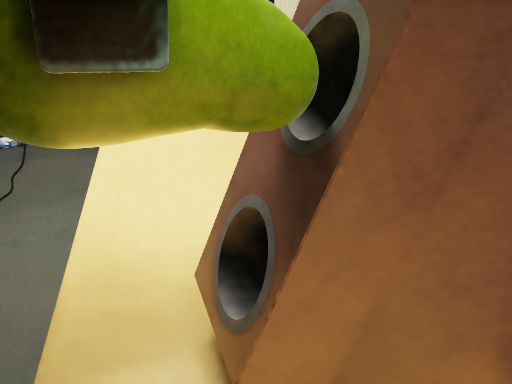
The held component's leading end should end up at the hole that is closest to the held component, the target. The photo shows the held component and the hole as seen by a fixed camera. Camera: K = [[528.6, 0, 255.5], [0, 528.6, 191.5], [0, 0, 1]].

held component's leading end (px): [306, 90]
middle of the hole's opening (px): [318, 76]
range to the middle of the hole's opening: 15.5 cm
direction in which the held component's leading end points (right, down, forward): [0.86, 0.22, 0.46]
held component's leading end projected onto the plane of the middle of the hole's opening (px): [313, 92]
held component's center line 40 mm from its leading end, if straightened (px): [172, 49]
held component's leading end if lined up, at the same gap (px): [311, 74]

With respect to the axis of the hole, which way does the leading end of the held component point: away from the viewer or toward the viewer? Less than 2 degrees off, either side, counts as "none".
none

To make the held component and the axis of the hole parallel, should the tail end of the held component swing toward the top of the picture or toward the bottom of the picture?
down

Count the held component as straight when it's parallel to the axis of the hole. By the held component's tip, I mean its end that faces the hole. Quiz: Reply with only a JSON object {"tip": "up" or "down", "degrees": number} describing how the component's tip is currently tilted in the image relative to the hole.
{"tip": "down", "degrees": 3}

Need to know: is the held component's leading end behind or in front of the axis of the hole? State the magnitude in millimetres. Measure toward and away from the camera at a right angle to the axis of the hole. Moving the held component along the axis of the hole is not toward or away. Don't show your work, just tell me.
behind, 0.2 mm
